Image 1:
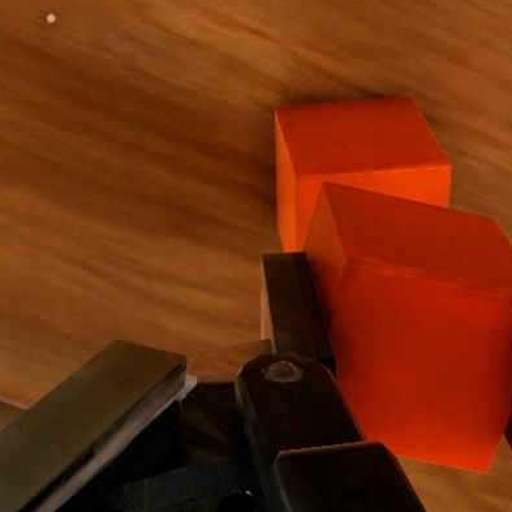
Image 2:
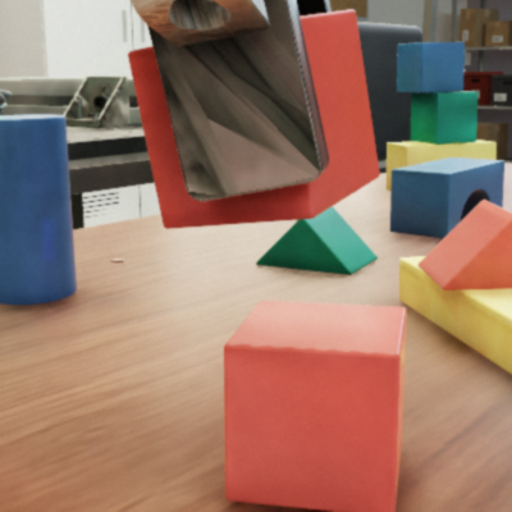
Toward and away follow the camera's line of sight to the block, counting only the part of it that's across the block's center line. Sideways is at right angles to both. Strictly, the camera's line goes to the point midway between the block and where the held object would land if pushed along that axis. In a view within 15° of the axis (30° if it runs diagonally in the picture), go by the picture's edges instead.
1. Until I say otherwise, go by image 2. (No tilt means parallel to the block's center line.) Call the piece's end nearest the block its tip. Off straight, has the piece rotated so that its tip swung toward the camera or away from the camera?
Away from the camera
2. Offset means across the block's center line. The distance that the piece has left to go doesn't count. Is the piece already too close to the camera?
Yes
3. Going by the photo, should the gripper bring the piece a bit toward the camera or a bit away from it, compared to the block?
A bit away from the camera, 2 mm.
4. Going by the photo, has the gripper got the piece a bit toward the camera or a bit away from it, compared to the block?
A bit toward the camera, 2 mm.
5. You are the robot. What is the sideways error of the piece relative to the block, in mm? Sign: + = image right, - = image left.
-8 mm
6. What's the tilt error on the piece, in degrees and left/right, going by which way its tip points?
10° right
